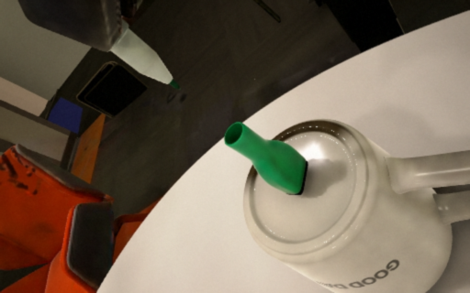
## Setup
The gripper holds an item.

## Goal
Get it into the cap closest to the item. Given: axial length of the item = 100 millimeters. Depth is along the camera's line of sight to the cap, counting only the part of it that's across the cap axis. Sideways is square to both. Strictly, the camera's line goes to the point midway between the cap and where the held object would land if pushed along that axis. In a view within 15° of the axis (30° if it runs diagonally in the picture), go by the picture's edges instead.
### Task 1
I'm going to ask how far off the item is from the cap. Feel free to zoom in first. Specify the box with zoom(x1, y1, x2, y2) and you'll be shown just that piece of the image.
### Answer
zoom(90, 0, 300, 210)
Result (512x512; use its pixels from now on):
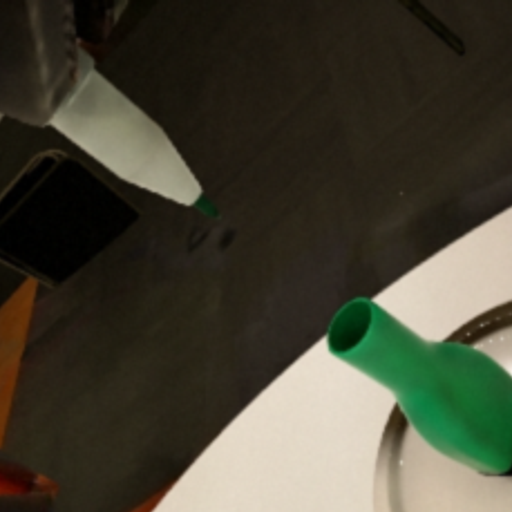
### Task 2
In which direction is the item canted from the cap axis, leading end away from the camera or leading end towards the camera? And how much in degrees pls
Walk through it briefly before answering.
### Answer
Leading end at [222, 219]
20 mm back along its center line: [102, 121]
If it were straight, that would be at [96, 131]
The difference has a component of 1.4 px away from the camera
At about 1.9 px/mm, that's 1.4 / 1.9 = 0.7 mm
Its back end leans asin(0.7 / 20) = 2° that way, so its leading end points towards the camera
Final answer: Towards, 2°
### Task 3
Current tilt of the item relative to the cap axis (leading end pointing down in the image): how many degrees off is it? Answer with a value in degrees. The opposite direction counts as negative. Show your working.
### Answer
Leading end at [222, 219]
20 mm back along its center line: [102, 121]
If it were straight, that would be at [96, 131]
The difference has a component of 11.6 px up in the image
At about 8.06 px/mm, that's 11.6 / 8.06 = 1.4 mm
Its back end leans asin(1.4 / 20) = 4° that way, so its leading end points down in the image
Final answer: 4
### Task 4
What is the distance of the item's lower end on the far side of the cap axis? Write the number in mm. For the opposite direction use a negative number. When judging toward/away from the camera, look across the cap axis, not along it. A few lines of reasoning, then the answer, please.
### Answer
Leading end at [222, 219], cap at [349, 326]
Gap along the axis ≈ 27.0 mm
Pushed straight in, it lands at [350, 309]
Its miss has a component of 8.8 px away from the camera
Scale that way ≈ 3.58 px/mm
Offset = 8.8 / 3.58 = 2.5 mm
Final answer: 2.5
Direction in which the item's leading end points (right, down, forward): [0.64, 0.50, 0.58]
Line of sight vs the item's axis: 69°
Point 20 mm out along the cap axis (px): [257, 262]
